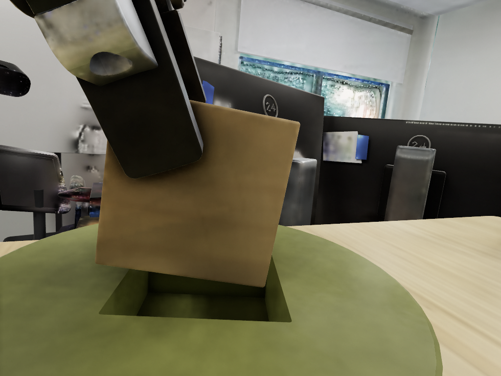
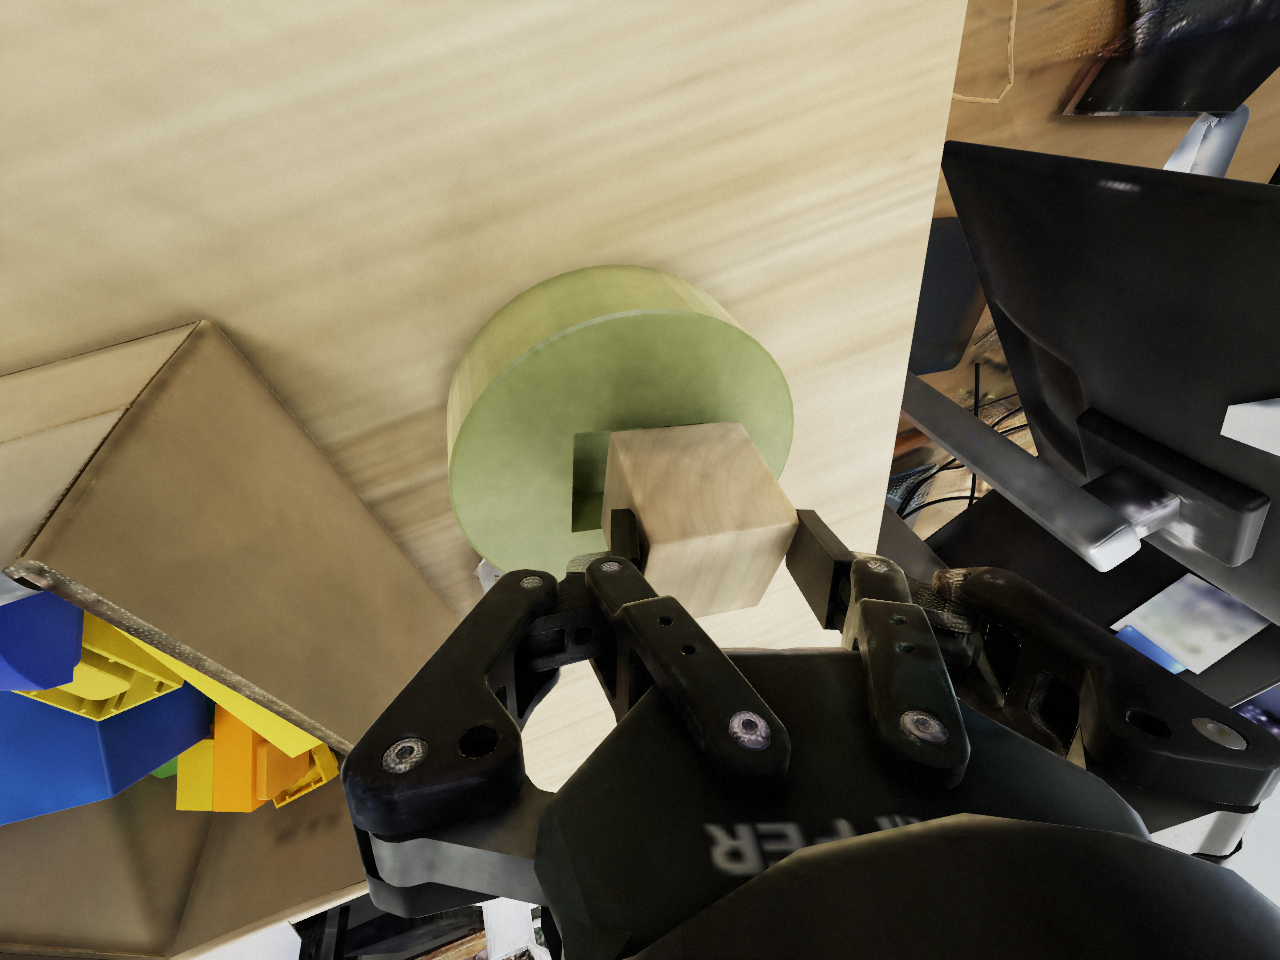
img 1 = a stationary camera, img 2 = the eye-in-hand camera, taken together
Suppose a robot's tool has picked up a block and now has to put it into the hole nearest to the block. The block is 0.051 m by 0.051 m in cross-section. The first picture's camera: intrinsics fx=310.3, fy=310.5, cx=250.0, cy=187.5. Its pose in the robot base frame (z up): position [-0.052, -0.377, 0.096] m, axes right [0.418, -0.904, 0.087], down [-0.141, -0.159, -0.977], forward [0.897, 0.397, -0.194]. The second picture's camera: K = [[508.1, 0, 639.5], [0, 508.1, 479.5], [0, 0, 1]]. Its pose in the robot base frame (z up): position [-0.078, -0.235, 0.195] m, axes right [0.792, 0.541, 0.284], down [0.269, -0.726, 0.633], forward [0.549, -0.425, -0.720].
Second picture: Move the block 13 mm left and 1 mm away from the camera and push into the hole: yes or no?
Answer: No. Swing the block's tail end 3° right and 5° towards the camera, pivoting on its leading end. Then make that move, and guide it straight in.
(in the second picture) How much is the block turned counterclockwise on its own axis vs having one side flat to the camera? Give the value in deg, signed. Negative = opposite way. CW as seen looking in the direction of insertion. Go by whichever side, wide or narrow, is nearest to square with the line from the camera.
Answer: -25
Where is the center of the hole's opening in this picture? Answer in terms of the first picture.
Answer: [205, 273]
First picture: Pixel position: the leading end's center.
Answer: [191, 244]
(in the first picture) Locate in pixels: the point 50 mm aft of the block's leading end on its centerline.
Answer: [213, 111]
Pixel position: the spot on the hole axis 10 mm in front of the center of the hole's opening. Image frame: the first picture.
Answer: [207, 246]
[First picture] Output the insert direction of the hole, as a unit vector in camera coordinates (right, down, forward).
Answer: [-0.09, 0.98, 0.19]
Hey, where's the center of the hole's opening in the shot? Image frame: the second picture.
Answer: [634, 480]
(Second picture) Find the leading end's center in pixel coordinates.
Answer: [666, 474]
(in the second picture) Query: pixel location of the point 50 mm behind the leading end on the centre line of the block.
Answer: [711, 578]
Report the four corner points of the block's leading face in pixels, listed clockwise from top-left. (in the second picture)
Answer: [609, 431], [740, 419], [710, 507], [600, 523]
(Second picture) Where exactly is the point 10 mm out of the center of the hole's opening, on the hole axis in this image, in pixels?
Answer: [641, 496]
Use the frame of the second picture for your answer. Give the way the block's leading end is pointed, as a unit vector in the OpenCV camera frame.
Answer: [-0.27, -0.71, 0.65]
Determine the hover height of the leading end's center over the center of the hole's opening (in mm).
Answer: 6 mm
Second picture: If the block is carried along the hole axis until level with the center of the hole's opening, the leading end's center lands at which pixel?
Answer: [661, 465]
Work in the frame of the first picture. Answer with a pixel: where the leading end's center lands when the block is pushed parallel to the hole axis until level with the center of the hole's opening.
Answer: [190, 259]
